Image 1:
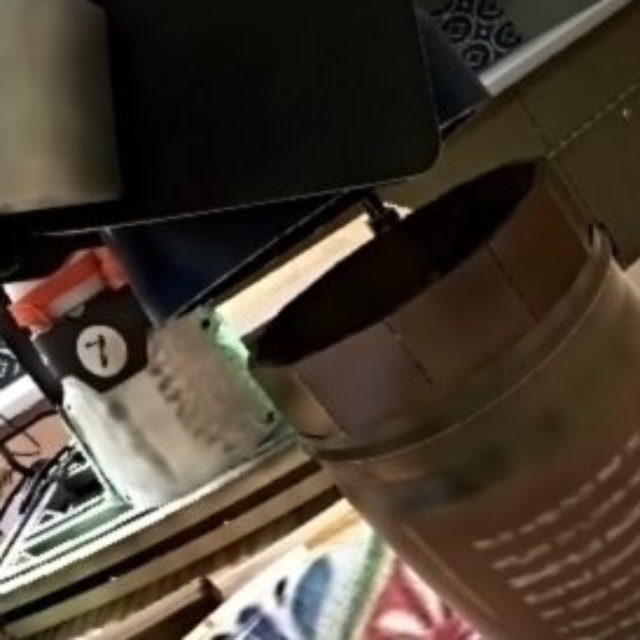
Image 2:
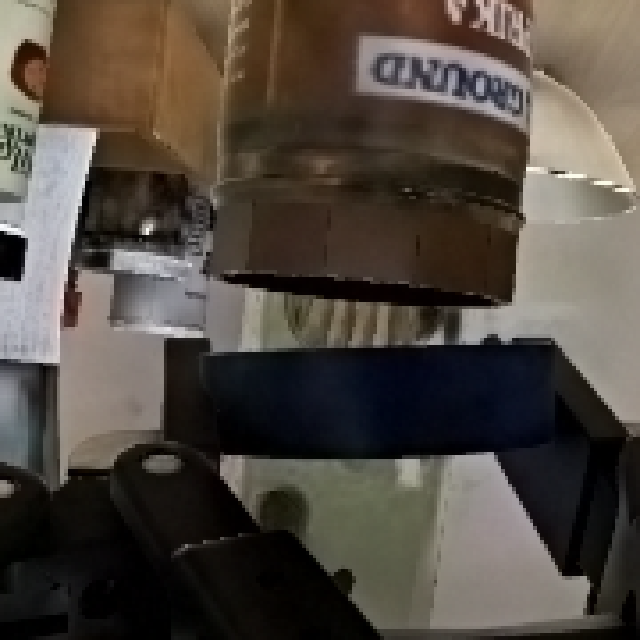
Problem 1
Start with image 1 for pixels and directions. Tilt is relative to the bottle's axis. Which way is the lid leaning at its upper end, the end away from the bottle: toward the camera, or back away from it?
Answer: Back away from it
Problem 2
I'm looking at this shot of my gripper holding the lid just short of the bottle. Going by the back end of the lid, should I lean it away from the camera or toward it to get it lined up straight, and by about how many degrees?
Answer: Toward the camera, 7°
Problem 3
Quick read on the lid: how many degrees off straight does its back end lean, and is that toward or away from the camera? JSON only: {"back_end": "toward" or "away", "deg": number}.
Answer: {"back_end": "away", "deg": 7}
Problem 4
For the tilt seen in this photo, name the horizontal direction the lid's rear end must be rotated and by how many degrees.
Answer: Right, 2°
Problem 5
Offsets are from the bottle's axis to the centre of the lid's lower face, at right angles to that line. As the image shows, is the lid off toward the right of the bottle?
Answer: No
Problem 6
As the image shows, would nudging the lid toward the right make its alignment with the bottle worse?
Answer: No
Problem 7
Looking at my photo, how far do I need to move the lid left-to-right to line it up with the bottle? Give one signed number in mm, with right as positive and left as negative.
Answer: +4.0 mm
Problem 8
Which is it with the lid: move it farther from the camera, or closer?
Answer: Move it closer to the camera, 3.0 mm.
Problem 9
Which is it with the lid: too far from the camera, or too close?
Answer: Too far from the camera, 3.0 mm.
